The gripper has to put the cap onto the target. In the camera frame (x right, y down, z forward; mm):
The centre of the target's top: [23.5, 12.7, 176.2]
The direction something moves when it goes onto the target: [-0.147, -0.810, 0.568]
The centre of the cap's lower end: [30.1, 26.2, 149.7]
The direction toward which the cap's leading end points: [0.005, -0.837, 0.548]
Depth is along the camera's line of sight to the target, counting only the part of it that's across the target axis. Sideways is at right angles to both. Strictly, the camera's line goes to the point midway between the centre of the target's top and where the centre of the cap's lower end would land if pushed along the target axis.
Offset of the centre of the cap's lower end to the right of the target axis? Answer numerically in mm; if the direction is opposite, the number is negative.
6.2
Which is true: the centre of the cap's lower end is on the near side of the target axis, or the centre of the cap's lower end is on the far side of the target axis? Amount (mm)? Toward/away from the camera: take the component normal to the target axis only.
Near side, 12.8 mm
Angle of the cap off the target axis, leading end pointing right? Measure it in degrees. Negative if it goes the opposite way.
9
